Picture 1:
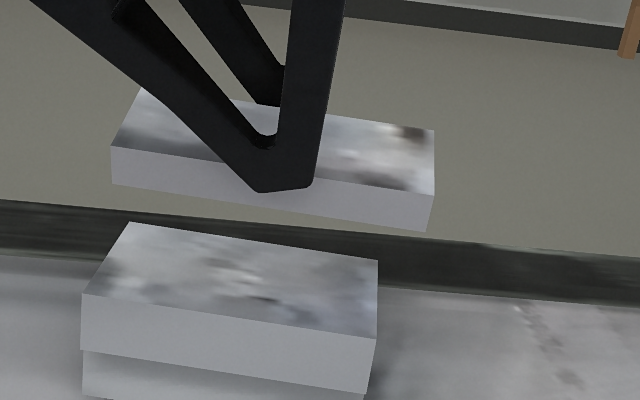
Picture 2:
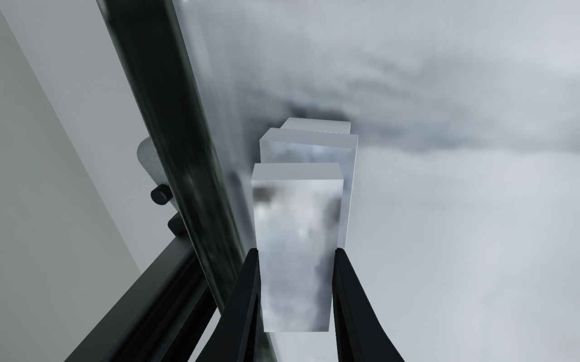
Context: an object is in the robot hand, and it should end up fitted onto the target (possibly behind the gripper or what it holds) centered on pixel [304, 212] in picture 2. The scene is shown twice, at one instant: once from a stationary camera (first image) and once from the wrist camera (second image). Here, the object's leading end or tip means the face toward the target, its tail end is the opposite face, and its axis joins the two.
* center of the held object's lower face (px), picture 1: (276, 174)
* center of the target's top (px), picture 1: (242, 275)
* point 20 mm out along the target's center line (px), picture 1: (249, 211)
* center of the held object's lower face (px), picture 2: (296, 248)
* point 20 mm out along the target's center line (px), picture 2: (295, 237)
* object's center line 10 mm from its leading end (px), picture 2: (296, 266)
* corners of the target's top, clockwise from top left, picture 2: (258, 139), (357, 148), (342, 273), (266, 258)
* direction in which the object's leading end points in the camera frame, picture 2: [0.00, -0.51, 0.86]
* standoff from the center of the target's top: 33.4 mm
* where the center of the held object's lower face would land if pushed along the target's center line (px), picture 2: (311, 203)
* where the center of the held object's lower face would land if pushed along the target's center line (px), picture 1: (262, 284)
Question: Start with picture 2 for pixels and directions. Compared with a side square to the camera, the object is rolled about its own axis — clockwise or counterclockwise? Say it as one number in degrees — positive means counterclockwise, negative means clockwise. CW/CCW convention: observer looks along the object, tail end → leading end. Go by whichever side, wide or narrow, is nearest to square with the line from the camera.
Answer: -1
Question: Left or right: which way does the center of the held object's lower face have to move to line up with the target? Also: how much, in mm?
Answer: 1.9 mm left
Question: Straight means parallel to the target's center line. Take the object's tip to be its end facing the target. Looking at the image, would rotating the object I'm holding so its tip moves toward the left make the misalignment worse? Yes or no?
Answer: Yes
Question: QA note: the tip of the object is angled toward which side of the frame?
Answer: Left
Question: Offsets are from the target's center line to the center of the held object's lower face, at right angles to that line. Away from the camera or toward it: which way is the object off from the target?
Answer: toward
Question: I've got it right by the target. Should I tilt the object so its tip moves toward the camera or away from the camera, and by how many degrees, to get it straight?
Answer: Tip toward the camera, 4°
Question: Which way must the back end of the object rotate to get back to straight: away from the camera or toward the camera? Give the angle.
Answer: Away from the camera, 4°
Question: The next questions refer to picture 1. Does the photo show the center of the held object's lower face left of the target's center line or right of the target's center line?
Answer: right
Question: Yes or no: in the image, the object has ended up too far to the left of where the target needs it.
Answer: No
